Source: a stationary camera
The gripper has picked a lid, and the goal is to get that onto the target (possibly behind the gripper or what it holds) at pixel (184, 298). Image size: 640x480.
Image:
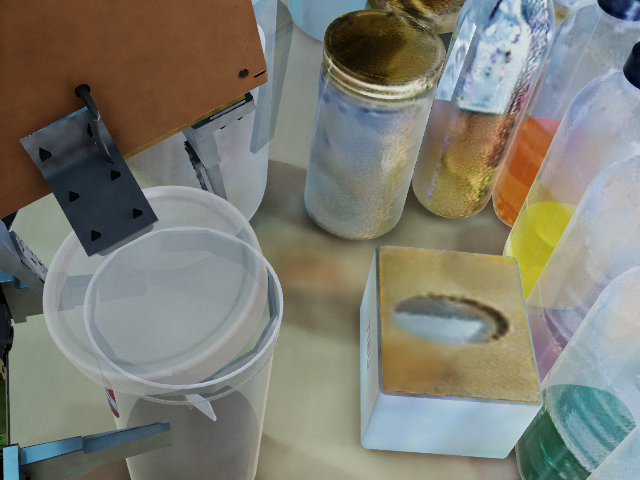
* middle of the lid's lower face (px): (162, 292)
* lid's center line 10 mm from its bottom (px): (155, 282)
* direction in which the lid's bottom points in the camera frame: [0.11, 0.54, 0.84]
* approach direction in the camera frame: [-0.10, 0.64, 0.76]
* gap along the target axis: 18 mm
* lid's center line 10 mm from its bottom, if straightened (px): (161, 279)
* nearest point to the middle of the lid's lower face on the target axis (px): (183, 276)
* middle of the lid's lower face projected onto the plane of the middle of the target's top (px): (164, 314)
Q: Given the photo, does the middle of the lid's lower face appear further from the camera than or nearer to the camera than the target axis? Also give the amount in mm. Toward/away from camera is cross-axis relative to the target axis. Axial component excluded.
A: 8 mm nearer
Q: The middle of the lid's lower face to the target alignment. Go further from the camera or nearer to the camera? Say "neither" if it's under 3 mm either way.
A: further
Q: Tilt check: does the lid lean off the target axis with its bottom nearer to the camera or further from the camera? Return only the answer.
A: further
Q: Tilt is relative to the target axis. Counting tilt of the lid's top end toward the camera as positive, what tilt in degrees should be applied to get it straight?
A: -5.4°
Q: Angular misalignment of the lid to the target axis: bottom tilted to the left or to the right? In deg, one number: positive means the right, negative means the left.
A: +13.4
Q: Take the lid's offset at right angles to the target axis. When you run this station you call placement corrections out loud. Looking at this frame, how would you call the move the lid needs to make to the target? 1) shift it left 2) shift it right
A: 2
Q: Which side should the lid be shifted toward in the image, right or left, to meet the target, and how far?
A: Right, 10 mm
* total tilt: 14.5°
